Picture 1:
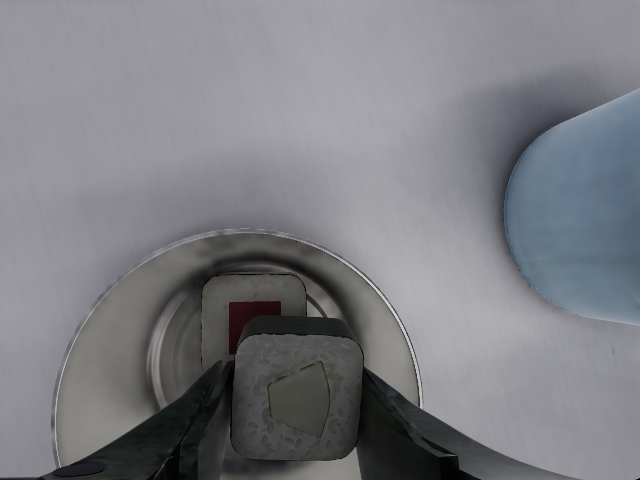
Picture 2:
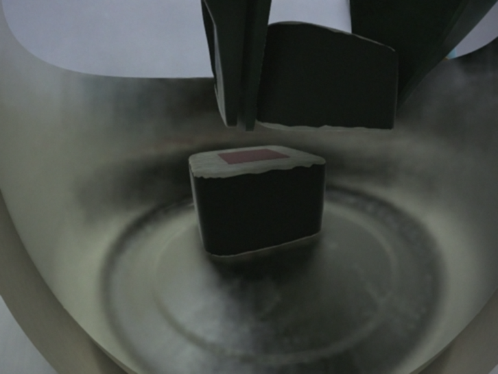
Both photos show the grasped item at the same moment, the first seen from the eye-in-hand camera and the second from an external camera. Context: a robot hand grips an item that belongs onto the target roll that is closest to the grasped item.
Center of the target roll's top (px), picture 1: (253, 327)
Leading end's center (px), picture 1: (295, 369)
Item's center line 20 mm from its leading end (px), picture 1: (297, 394)
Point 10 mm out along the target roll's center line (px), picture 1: (251, 331)
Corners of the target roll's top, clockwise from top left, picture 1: (200, 274), (306, 273), (307, 379), (199, 382)
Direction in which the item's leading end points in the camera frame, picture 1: [-0.09, -0.06, 0.99]
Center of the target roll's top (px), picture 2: (249, 155)
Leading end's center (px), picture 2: (311, 120)
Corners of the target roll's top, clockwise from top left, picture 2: (186, 153), (278, 143), (337, 159), (193, 178)
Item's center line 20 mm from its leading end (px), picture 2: (312, 56)
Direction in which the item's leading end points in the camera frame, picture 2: [0.01, 0.91, 0.41]
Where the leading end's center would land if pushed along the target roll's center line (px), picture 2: (311, 157)
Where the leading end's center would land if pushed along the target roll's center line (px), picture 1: (294, 361)
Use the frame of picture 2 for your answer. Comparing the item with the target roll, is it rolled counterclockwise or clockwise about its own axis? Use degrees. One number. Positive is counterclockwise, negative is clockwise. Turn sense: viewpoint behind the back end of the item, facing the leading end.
-4
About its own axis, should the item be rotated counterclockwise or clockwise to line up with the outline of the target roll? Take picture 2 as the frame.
Counterclockwise
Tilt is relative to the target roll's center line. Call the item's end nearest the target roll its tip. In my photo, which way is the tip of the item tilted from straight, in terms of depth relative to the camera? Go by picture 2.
Away from the camera
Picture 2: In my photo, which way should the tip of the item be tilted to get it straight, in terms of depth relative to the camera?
Toward the camera
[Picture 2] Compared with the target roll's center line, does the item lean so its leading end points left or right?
Left
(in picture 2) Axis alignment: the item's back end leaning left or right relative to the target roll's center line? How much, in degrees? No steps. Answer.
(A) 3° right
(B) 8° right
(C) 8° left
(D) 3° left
A
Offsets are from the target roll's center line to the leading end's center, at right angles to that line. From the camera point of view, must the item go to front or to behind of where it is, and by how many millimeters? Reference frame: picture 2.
To behind, 5.7 mm
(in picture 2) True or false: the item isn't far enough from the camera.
True
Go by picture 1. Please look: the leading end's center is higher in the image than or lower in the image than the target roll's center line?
Lower
